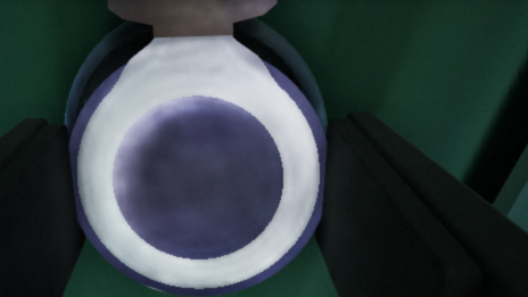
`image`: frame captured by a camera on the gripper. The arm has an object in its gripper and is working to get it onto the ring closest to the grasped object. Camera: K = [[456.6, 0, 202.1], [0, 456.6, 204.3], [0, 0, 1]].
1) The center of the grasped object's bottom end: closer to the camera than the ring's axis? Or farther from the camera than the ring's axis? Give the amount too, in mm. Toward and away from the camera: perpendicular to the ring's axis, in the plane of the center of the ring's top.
Closer, 5 mm
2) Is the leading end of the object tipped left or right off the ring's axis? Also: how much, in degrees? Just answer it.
Left, 1 degree
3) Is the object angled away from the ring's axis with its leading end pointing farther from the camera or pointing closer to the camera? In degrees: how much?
Farther, 5 degrees
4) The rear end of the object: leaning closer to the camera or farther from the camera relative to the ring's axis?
Closer
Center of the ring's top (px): (193, 150)
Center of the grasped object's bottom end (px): (197, 138)
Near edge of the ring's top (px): (227, 9)
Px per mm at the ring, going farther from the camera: 5.1
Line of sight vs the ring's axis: 18 degrees
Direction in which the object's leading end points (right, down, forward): [0.01, -0.35, 0.94]
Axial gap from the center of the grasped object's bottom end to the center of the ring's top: 8 mm
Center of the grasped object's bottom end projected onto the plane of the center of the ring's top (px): (199, 126)
